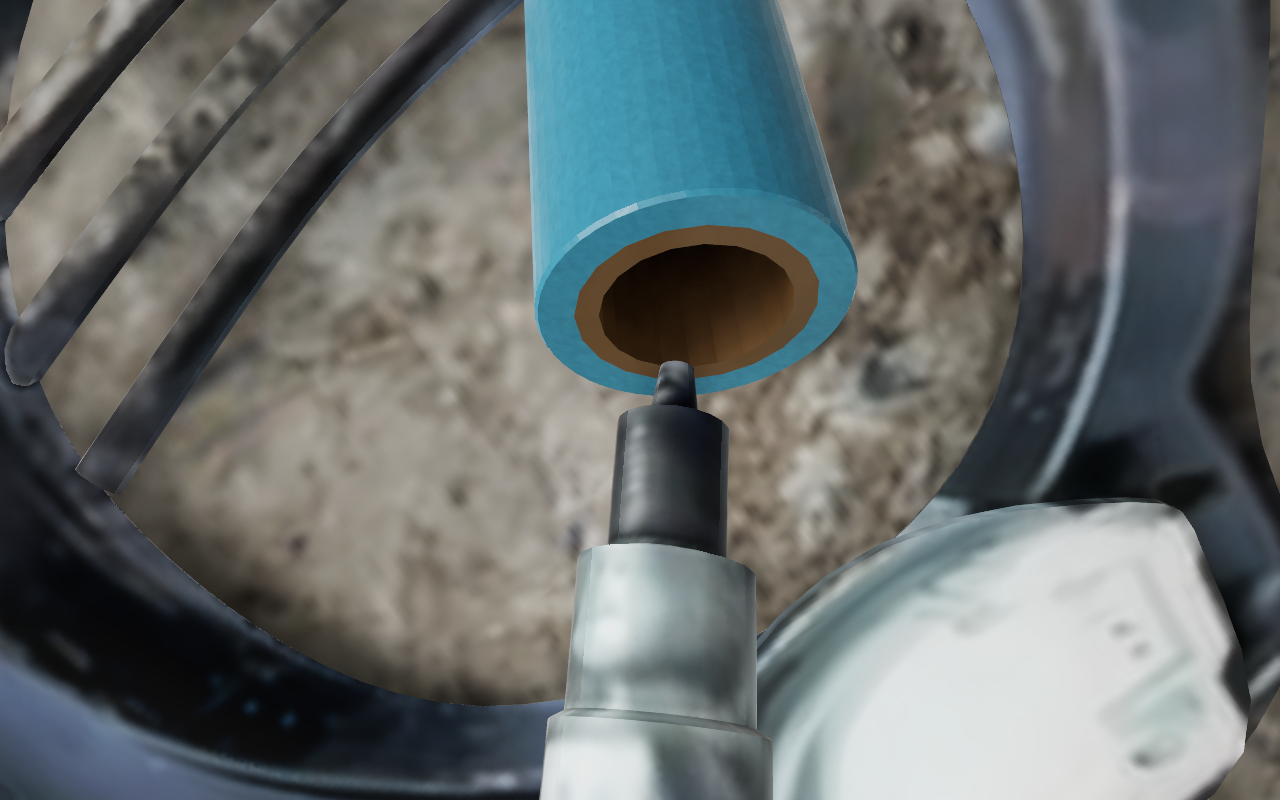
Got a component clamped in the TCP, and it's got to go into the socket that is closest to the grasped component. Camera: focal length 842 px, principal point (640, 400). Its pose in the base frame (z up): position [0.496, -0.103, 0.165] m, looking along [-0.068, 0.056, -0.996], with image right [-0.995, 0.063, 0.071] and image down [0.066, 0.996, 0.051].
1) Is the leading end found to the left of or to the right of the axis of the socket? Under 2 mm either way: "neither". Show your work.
Leading end at (676, 368), socket at (696, 311)
Gap along the axis ≈ 5.5 mm
Pushed straight in, it lands at (671, 329)
Its miss has a component of 27.6 px left
Scale that way ≈ 8.54 px/mm
Offset = 27.6 / 8.54 = 3.2 mm
=> Left
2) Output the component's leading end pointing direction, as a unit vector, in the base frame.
[-0.15, -0.87, -0.47]
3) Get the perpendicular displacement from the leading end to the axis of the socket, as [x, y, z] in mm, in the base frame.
[-2.8, -1.9, 2.7]
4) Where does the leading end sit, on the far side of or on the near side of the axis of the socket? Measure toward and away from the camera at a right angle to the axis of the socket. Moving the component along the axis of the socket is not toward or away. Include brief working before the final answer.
Leading end at (676, 368), socket at (696, 311)
Gap along the axis ≈ 5.5 mm
Pushed straight in, it lands at (671, 329)
Its miss has a component of 14.3 px to the far side
Scale that way ≈ 5.1 px/mm
Offset = 14.3 / 5.1 = 2.8 mm
=> Far side
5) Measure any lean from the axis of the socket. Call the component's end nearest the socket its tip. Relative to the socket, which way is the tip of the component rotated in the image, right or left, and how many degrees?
Right, 9 degrees
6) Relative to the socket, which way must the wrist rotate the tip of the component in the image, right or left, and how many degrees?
Left, 9 degrees
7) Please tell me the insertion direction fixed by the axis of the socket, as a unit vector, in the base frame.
[0.00, -0.82, -0.57]
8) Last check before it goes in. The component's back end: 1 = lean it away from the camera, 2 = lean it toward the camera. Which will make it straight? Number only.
2
